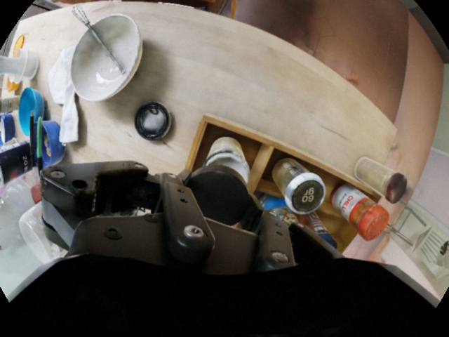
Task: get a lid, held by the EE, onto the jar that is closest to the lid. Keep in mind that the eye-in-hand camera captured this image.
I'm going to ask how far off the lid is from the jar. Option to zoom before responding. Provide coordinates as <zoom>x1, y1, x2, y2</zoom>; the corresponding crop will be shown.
<zoom>170, 120, 270, 220</zoom>
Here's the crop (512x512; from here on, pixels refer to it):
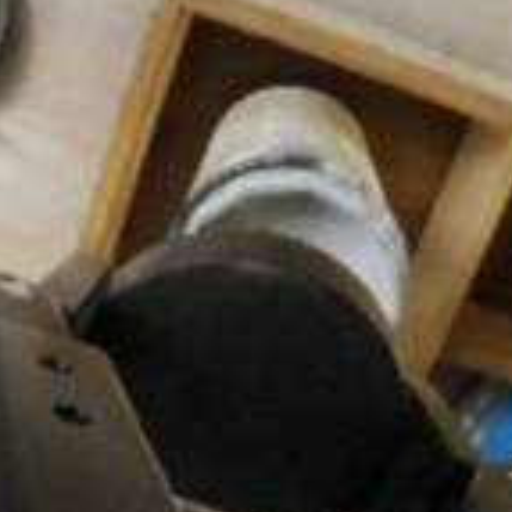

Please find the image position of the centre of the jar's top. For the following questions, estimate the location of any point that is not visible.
(284, 297)

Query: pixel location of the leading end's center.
(237, 384)

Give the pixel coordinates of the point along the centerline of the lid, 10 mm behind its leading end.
(233, 418)

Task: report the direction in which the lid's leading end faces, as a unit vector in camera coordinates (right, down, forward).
[0.02, -0.34, 0.94]

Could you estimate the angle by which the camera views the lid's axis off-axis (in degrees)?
29 deg

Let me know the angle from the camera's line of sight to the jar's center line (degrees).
22 deg

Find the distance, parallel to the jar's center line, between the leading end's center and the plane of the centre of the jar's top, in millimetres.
33.4 mm

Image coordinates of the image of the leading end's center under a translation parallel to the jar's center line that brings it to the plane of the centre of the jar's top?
(247, 300)

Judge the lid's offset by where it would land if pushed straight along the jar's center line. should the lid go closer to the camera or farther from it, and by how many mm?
closer to the camera, 1.2 mm

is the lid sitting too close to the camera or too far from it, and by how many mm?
too far from the camera, 1.2 mm

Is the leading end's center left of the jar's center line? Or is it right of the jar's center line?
left
